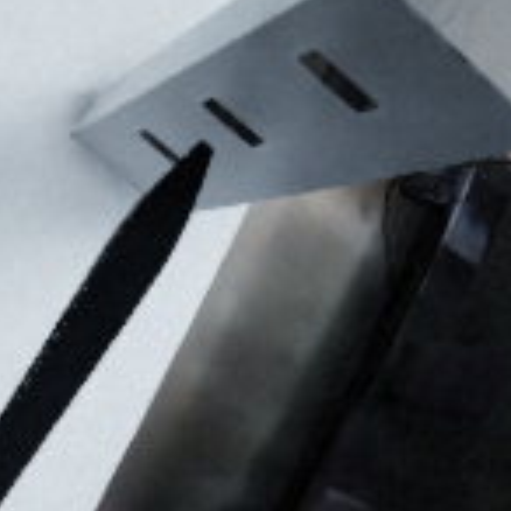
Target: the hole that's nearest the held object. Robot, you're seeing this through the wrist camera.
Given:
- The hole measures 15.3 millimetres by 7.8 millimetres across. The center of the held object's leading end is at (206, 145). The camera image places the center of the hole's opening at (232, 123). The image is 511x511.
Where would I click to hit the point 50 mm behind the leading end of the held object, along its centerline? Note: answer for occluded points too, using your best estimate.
(89, 329)
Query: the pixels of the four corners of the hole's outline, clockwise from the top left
(199, 103), (212, 97), (266, 142), (251, 147)
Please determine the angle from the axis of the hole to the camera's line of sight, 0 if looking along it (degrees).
68.8 degrees
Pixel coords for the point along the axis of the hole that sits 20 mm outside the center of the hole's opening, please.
(180, 195)
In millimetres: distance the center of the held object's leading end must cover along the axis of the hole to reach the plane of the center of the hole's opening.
5.1 mm
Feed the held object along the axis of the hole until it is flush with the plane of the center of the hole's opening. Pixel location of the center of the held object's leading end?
(219, 127)
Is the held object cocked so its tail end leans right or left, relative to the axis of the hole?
Right
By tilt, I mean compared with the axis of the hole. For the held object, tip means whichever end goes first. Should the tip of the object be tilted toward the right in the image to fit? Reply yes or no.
yes
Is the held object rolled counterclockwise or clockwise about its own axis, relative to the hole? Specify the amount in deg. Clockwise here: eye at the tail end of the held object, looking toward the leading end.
Unclear from this view: somewhere between 26.0 degrees clockwise and 10.0 degrees counterclockwise. I'd look again from closer, or from another side.
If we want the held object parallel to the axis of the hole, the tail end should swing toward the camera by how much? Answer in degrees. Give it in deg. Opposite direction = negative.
-11.7
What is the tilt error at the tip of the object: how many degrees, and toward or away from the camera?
11.7° away from the camera
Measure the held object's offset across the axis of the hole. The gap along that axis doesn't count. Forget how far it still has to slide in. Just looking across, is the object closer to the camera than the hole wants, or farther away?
farther away
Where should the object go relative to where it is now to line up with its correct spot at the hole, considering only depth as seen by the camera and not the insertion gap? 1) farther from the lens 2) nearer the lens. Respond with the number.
2
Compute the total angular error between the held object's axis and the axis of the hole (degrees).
12.0 degrees
